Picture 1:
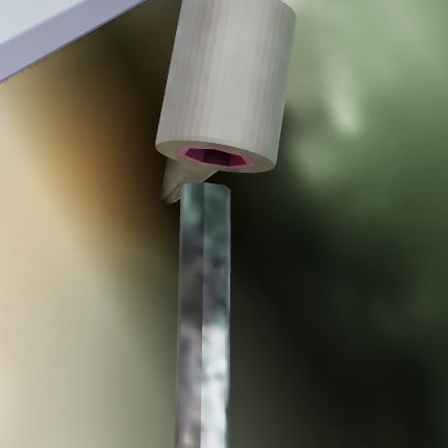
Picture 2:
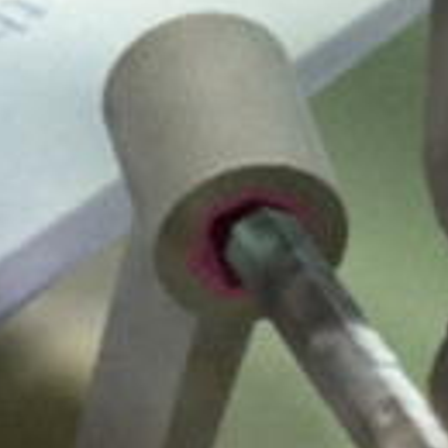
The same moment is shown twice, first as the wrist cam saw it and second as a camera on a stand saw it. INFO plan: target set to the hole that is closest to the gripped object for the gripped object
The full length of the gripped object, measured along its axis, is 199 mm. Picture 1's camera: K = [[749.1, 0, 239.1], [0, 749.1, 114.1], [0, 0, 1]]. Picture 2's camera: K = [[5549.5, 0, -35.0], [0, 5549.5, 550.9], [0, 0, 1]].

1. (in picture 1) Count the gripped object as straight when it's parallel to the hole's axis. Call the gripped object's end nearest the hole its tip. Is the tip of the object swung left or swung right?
It's swung left.
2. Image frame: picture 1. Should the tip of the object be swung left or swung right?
It should be swung right.
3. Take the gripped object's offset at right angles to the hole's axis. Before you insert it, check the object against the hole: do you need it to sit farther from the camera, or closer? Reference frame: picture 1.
Farther
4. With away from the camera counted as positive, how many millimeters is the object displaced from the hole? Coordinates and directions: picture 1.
-4 mm
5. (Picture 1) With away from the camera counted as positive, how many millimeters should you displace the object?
4 mm
